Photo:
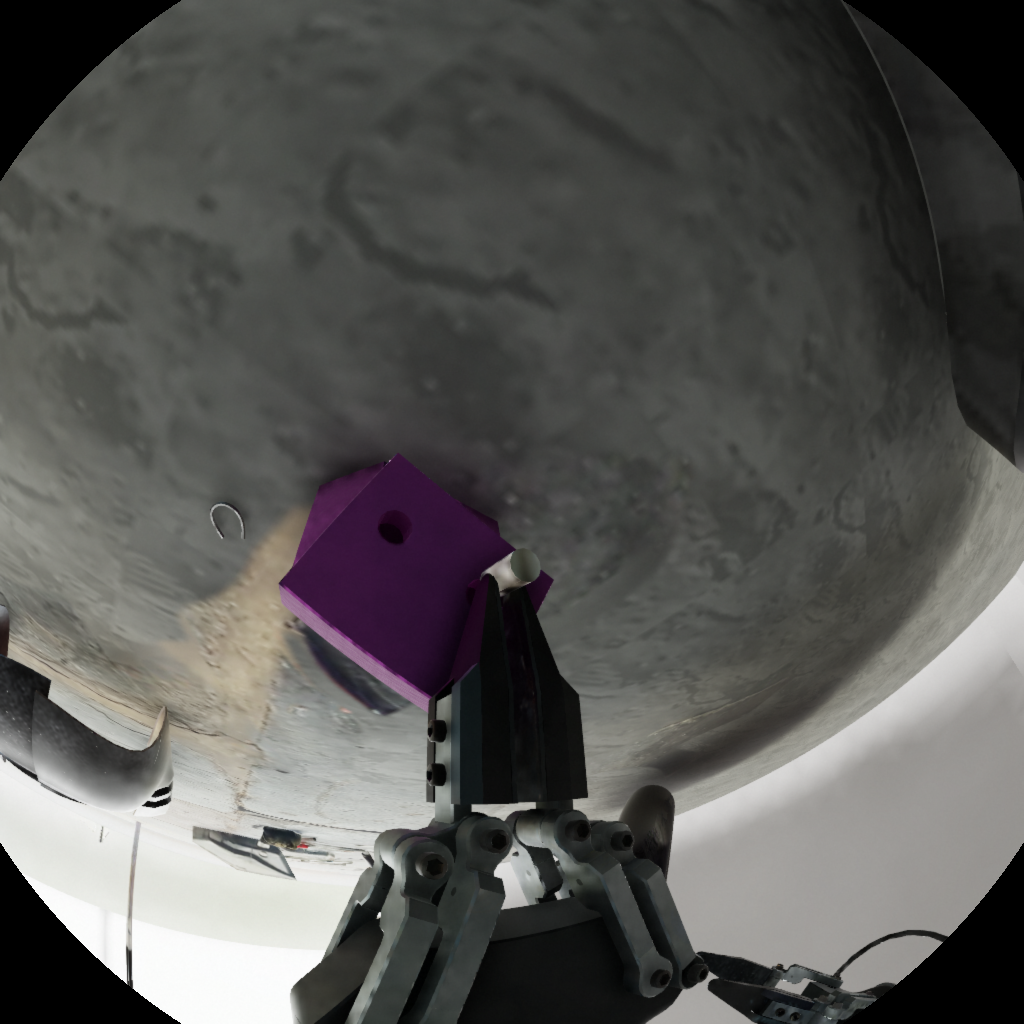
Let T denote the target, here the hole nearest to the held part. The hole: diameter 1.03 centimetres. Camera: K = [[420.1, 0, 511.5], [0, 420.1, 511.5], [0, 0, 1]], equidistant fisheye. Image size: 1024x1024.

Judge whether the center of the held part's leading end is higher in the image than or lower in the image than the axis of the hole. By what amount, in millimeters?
Higher, 1.6 mm

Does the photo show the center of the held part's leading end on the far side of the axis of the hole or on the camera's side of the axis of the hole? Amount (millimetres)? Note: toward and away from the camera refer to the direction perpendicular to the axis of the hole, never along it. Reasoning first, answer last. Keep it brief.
Leading end at [494, 582], hole at [482, 595]
Gap along the axis ≈ 4.2 mm
Pushed straight in, it lands at [487, 586]
Its miss has a component of 9.5 px away from the camera
Scale that way ≈ 2.99 px/mm
Offset = 9.5 / 2.99 = 3.2 mm
Final answer: Far side, 3.2 mm

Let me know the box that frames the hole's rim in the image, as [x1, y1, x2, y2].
[465, 578, 497, 612]

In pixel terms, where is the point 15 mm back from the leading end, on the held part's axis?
[520, 568]

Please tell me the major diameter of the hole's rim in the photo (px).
35 px

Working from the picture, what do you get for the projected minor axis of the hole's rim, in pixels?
31 px

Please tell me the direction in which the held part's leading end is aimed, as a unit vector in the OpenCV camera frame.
[-0.49, 0.39, 0.78]
